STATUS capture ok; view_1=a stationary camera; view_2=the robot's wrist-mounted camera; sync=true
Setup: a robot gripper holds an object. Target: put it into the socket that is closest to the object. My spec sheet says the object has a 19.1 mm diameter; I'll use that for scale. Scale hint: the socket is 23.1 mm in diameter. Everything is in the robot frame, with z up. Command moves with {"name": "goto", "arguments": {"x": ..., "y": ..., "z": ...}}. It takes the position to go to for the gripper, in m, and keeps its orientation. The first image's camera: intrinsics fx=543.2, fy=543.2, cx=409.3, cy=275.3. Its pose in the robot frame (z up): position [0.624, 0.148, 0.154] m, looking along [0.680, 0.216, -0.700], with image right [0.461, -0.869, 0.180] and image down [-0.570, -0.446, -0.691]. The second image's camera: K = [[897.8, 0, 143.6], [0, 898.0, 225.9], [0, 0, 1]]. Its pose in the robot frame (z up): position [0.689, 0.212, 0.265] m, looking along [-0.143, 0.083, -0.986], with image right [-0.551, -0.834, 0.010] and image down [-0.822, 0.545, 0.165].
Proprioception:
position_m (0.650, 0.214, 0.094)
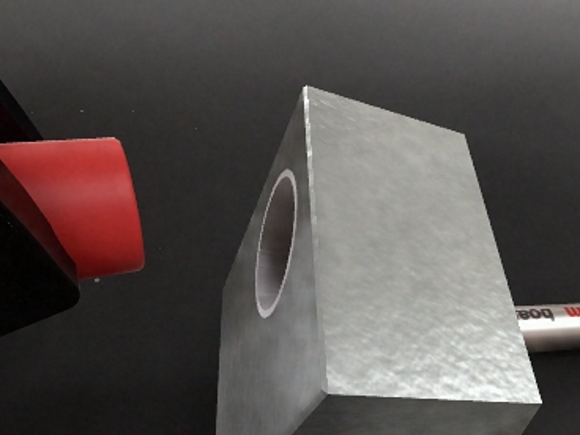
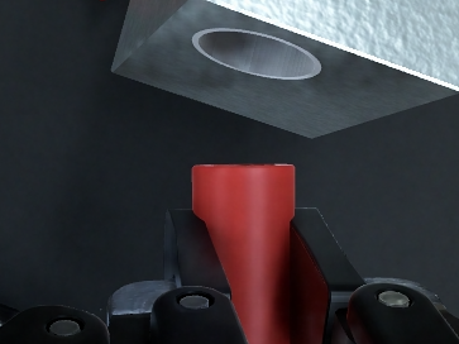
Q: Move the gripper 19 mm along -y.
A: {"name": "goto", "arguments": {"x": 0.650, "y": 0.195, "z": 0.094}}
